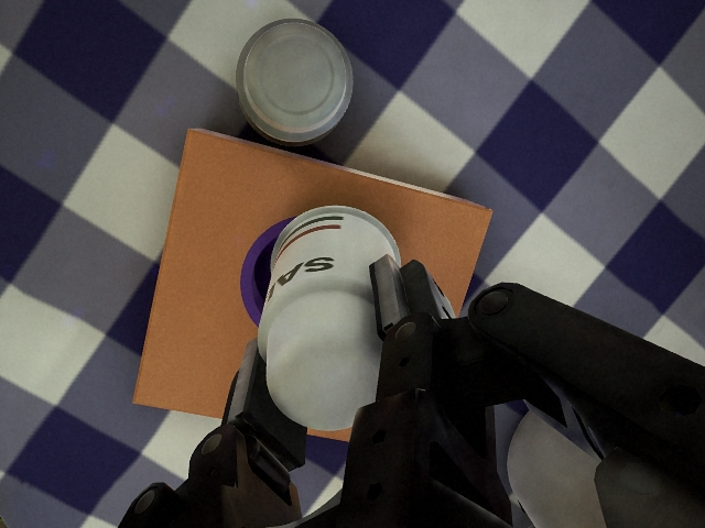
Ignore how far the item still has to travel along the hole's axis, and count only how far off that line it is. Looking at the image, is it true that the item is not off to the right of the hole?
No

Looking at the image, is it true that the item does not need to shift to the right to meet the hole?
Yes

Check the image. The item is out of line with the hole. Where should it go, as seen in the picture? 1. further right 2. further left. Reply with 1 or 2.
2

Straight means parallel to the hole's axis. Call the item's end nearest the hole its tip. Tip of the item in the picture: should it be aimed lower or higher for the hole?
lower

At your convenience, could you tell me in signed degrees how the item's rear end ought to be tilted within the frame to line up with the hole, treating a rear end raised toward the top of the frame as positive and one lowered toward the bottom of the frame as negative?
+9°

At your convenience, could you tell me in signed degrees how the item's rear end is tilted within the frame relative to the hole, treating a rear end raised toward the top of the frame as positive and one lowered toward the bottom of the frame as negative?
-9°

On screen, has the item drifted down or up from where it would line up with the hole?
Up

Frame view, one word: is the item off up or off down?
up

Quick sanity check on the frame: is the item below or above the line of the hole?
Above

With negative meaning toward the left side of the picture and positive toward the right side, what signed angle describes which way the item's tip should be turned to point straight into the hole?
-7°

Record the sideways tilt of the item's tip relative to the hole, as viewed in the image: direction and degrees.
Right, 7°

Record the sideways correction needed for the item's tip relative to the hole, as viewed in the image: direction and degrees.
Left, 7°
